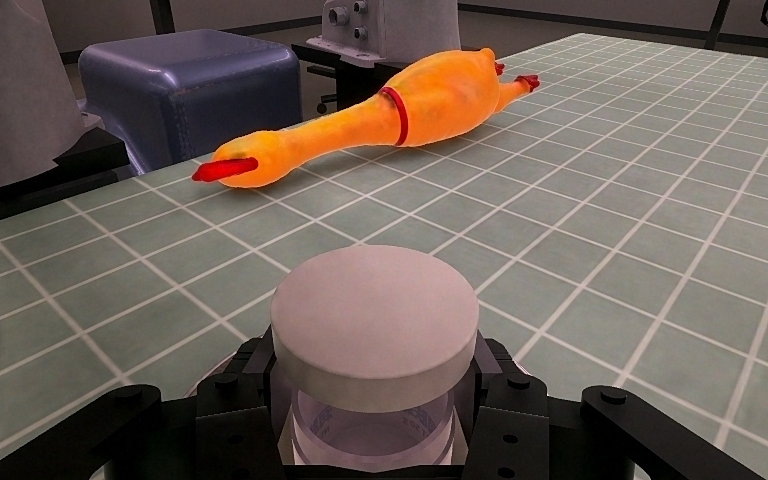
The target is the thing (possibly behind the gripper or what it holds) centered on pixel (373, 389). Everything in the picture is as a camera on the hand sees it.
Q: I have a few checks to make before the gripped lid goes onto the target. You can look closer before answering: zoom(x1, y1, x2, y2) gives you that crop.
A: zoom(200, 180, 500, 480)
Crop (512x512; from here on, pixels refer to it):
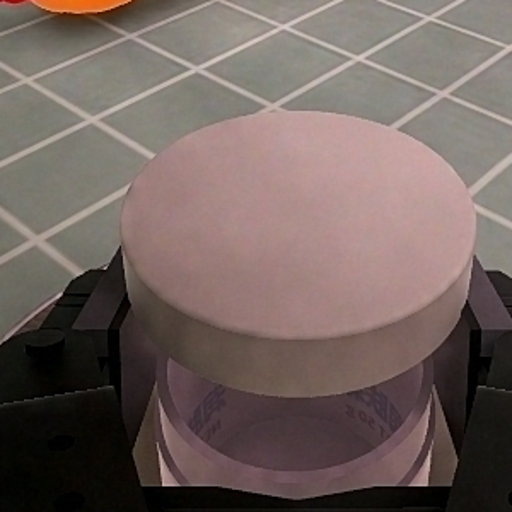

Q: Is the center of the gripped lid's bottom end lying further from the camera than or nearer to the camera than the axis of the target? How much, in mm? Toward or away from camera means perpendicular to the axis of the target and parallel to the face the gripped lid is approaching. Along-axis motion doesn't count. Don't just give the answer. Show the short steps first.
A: Leading end at [298, 260], target at [295, 357]
Gap along the axis ≈ 18.1 mm
Pushed straight on, it lands at [297, 342]
Its miss has a component of 15.0 px further from the camera
Scale that way ≈ 4.64 px/mm
Offset = 15.0 / 4.64 = 3.2 mm
Answer: 3.2 mm further

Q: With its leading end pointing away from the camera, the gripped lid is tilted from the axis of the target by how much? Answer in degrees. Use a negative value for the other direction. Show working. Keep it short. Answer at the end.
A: If it were straight, the gripped lid would be seen about 48° from end-on
It's seen about 48° from end-on
Its top leans 48 - 48 = 0°
Answer: 0
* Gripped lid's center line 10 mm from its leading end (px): [298, 210]
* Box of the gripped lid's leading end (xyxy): [126, 162, 467, 398]
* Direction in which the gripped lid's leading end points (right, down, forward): [-0.02, 0.85, 0.52]
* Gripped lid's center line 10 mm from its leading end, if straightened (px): [299, 210]
